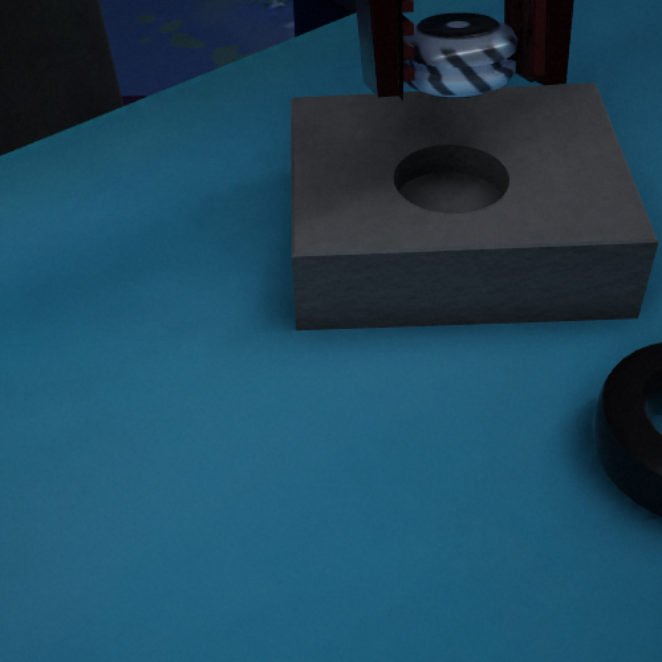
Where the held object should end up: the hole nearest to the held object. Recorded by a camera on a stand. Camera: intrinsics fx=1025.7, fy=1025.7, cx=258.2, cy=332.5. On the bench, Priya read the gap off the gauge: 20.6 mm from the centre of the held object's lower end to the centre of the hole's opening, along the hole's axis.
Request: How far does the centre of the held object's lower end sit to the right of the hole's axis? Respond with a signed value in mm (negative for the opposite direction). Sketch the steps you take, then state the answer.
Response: Leading end at (455, 85), hole at (451, 177)
Gap along the axis ≈ 20.6 mm
Pushed straight in, it lands at (449, 170)
Its miss has a component of 2.3 px to the left
Scale that way ≈ 4.84 px/mm
Offset = 2.3 / 4.84 = 0.5 mm
Answer: -0.5
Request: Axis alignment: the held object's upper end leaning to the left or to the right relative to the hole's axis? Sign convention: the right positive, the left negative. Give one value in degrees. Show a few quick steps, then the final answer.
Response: Leading end at (455, 85)
10 mm back along its center line: (457, 34)
If it were straight, that would be at (459, 38)
The difference has a component of 1.9 px to the left
At about 5.34 px/mm, that's 1.9 / 5.34 = 0.4 mm
Its upper end leans asin(0.4 / 10) = 2° that way, so its leading end points to the right
Answer: -2
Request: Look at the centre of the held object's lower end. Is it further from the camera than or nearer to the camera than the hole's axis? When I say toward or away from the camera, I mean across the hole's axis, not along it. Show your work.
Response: Leading end at (455, 85), hole at (451, 177)
Gap along the axis ≈ 20.6 mm
Pushed straight in, it lands at (449, 170)
Its miss has a component of 7.1 px further from the camera
Scale that way ≈ 2.86 px/mm
Offset = 7.1 / 2.86 = 2.5 mm
Answer: further
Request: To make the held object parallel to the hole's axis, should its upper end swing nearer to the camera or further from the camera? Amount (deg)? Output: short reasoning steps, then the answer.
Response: If it were straight, the held object would be seen about 58° from end-on
It's seen about 70° from end-on
Its upper end leans 70 - 58 = 12° further from the camera, so its leading end points nearer to the camera
Answer: nearer, 12°
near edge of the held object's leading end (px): (453, 103)
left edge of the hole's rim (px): (393, 175)
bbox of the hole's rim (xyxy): [393, 144, 509, 213]
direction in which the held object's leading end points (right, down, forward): [0.07, 0.84, 0.54]
